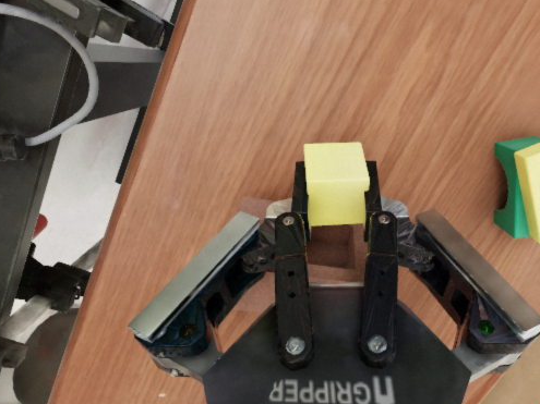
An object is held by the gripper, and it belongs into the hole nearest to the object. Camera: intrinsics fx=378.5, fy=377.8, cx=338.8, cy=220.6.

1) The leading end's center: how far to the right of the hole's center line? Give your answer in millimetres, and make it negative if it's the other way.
-1.6

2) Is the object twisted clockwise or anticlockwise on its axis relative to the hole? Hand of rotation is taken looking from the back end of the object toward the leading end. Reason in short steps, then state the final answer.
Across its leading end, its midline runs from (307, 206) to (362, 203)
Matched to the hole, that would run from (307, 204) to (362, 205)
So it's rolled about 5° anticlockwise
So: anticlockwise

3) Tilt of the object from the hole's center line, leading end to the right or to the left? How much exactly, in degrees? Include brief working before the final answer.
Leading end at (335, 205)
20 mm back along its center line: (336, 175)
If it were straight, that would be at (344, 175)
The difference has a component of 7.7 px to the left
At about 2.05 px/mm, that's 7.7 / 2.05 = 3.8 mm
Its back end leans asin(3.8 / 20) = 11° that way, so its leading end points to the right
So: right, 11°

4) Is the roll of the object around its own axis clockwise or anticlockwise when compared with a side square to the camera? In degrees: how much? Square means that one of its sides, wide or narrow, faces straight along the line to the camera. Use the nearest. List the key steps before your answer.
Across its leading end, its midline runs from (307, 206) to (362, 203)
Square to the camera, that would run from (307, 204) to (362, 205)
So it's rolled about 6° anticlockwise
So: anticlockwise, 6°

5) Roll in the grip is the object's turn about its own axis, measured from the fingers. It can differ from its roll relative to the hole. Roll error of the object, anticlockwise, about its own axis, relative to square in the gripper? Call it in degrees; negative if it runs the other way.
5

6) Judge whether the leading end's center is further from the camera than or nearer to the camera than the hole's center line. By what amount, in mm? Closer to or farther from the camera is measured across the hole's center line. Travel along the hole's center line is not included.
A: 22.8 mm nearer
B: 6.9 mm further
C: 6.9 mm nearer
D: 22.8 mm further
B

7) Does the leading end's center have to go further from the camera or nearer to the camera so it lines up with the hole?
nearer

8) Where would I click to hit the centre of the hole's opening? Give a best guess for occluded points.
(326, 243)

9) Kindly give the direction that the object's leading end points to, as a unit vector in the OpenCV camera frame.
[-0.03, 0.69, 0.72]

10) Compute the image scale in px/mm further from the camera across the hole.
1.3

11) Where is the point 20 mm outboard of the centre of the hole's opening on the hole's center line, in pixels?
(334, 217)

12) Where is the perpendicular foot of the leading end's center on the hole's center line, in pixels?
(335, 214)

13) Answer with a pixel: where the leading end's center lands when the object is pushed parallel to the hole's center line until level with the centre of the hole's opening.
(326, 233)
